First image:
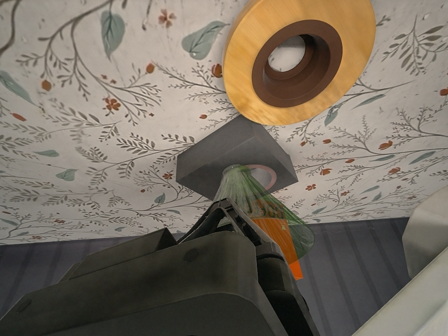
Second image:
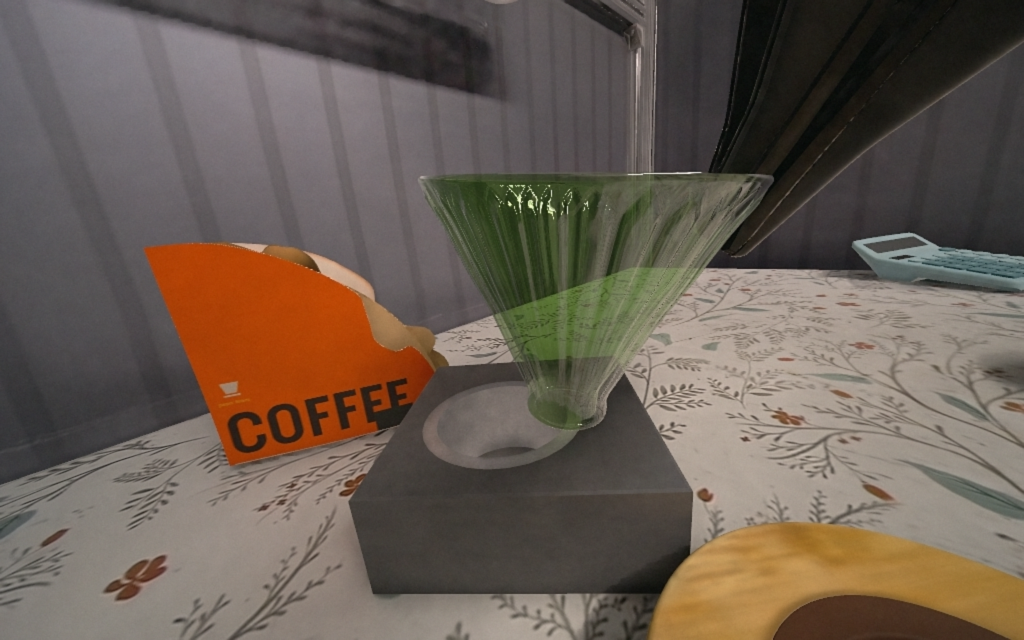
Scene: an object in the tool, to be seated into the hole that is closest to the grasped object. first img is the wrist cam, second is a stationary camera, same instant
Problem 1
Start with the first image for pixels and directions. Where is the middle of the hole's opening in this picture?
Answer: [248, 182]

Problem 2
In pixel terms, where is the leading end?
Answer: [236, 174]

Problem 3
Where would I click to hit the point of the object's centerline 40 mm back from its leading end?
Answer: [242, 207]

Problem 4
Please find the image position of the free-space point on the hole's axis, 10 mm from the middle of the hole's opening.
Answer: [249, 189]

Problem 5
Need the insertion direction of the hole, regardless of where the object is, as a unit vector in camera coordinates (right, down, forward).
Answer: [-0.08, -0.79, 0.61]

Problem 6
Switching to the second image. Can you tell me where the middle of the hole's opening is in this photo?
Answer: [502, 415]

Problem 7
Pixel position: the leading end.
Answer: [565, 406]

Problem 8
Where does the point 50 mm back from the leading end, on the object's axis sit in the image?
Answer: [574, 280]

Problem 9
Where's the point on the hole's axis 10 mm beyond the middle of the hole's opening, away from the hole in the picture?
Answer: [499, 393]

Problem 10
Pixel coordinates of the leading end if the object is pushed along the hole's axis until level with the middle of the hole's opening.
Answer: [566, 414]

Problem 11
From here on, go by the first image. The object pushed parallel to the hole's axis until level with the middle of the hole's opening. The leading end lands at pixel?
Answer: [236, 171]

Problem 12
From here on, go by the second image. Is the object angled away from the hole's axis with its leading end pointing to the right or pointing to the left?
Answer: left

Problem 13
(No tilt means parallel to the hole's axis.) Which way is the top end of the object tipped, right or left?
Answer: It's tipped right.

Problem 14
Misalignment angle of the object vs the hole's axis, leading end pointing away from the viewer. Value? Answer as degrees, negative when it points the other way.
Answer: +5

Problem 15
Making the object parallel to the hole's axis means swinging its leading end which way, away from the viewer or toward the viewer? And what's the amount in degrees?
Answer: toward, 5°

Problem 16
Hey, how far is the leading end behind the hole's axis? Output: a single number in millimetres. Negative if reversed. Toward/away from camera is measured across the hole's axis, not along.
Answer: -2.5

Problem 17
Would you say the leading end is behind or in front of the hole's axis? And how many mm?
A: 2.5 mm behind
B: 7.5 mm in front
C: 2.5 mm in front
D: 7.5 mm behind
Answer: C

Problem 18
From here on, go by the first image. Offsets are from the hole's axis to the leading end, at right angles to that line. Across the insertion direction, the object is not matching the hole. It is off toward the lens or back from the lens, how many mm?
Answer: Toward the lens, 22.6 mm.

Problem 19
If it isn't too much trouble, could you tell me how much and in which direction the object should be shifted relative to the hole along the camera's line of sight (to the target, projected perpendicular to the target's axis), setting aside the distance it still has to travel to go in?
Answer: 22.6 mm away from the camera

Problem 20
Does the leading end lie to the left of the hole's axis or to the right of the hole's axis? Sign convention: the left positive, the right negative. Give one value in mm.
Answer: +11.2
